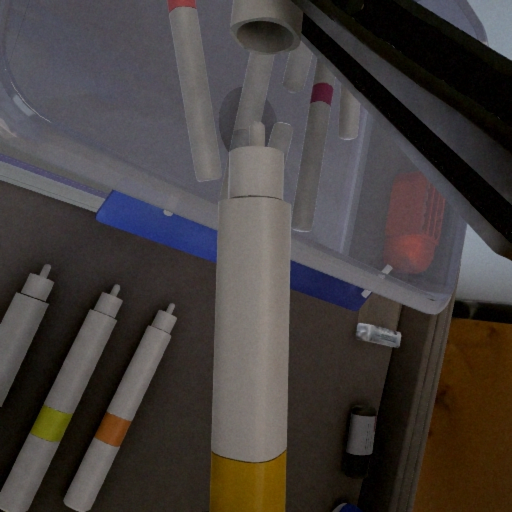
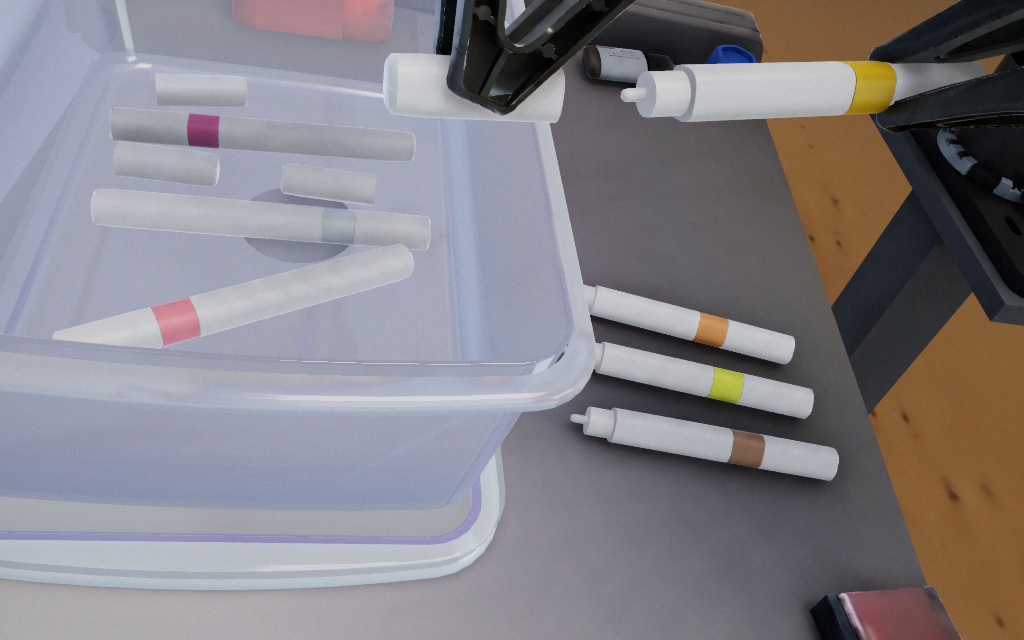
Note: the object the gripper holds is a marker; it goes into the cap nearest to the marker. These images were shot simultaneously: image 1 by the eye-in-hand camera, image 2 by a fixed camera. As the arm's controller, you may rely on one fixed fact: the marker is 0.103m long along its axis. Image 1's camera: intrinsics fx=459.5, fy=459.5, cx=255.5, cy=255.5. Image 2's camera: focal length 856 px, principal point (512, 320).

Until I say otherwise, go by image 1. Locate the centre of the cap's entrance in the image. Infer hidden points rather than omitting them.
(265, 37)

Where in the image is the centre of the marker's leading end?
(257, 121)

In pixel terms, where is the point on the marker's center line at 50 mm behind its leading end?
(250, 390)

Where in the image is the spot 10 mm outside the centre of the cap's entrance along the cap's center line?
(259, 88)

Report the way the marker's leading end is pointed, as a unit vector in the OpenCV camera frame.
[0.02, -1.00, 0.06]

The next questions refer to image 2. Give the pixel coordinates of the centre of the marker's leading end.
(621, 95)

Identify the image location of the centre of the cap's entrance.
(553, 92)

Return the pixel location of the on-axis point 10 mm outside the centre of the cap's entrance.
(594, 94)

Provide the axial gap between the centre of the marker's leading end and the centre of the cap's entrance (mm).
16.5 mm

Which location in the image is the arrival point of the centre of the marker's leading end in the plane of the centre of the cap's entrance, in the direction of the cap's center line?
(553, 91)

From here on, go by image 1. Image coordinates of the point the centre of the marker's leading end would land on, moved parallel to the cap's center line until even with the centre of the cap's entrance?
(266, 37)

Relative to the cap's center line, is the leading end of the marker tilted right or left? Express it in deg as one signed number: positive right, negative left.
-5

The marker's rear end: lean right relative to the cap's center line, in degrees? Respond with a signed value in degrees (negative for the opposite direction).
5
